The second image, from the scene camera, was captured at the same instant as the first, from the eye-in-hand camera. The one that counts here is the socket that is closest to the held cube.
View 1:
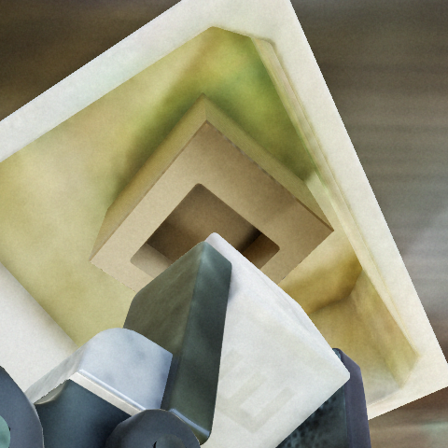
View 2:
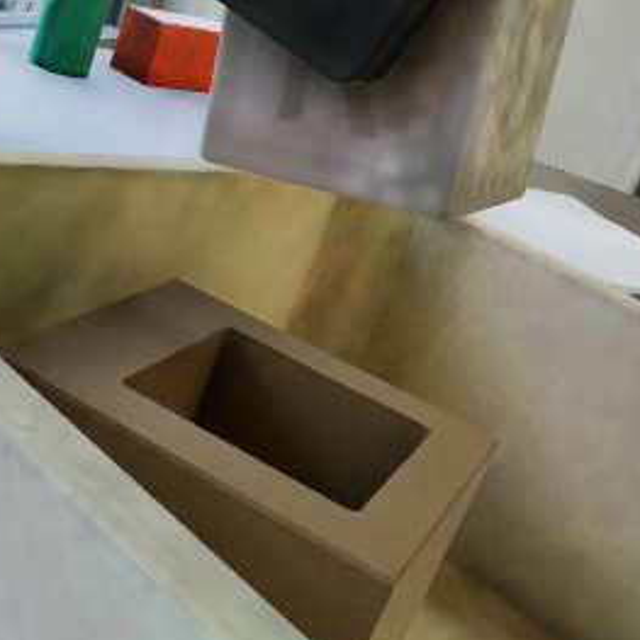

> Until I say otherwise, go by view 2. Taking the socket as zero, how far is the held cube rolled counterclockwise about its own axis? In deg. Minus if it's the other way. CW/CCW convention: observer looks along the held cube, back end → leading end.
-4
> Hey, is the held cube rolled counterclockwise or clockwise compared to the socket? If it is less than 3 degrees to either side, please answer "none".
Clockwise
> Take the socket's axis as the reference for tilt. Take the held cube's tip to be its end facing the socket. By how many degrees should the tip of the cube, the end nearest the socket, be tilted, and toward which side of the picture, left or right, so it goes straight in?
9° to the left
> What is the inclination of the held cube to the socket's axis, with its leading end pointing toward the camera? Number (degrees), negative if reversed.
4
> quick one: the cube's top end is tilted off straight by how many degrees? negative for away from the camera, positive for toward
-4°
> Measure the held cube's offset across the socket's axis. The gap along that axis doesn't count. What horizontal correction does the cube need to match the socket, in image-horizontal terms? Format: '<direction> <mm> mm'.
right 1 mm
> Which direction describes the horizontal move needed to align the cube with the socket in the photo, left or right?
Right
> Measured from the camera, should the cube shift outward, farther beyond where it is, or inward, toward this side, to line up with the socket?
Inward
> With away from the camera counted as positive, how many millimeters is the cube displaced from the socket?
1 mm
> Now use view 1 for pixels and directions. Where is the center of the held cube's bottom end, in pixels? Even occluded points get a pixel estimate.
[215, 313]
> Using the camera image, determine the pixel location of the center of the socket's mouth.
[205, 254]
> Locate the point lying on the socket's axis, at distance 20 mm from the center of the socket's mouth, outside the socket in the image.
[207, 291]
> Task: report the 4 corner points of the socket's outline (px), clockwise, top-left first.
[198, 181], [281, 248], [210, 317], [128, 261]
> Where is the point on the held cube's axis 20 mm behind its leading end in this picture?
[233, 361]
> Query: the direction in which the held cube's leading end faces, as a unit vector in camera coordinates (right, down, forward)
[-0.18, -0.37, 0.91]
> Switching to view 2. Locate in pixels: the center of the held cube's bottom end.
[365, 181]
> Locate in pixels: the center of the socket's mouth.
[283, 407]
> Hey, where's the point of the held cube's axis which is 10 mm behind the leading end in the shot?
[383, 97]
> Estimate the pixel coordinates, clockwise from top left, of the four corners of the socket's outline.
[117, 381], [228, 325], [433, 430], [356, 514]
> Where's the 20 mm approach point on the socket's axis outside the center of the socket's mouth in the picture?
[340, 266]
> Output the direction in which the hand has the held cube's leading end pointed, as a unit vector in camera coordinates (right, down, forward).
[-0.15, 0.95, 0.27]
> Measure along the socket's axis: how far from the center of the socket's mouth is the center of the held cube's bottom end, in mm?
31 mm
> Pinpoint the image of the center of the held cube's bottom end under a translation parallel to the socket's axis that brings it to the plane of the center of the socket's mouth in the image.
[278, 400]
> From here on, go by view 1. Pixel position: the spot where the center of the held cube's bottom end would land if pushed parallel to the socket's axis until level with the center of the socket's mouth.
[210, 253]
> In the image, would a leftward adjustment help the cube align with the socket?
Yes
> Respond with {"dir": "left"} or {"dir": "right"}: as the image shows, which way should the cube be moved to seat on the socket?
{"dir": "left"}
